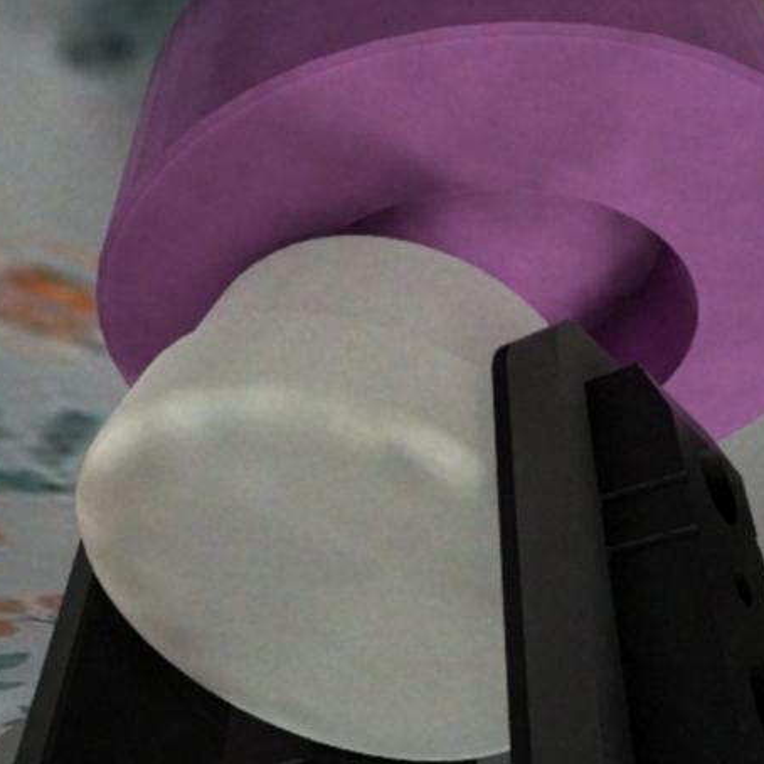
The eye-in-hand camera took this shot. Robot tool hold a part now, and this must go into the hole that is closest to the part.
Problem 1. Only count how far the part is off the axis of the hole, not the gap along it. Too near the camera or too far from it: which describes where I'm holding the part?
Too near the camera.

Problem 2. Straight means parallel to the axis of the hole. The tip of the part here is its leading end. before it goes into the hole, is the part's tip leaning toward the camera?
no

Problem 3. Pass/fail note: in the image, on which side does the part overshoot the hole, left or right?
Left

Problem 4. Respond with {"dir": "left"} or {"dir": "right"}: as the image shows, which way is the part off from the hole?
{"dir": "left"}

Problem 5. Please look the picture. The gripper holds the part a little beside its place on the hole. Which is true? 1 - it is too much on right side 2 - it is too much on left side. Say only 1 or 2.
2

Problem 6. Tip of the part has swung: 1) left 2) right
2

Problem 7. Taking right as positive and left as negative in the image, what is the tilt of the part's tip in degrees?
15°

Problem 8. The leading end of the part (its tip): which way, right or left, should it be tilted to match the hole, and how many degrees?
Left, 15°
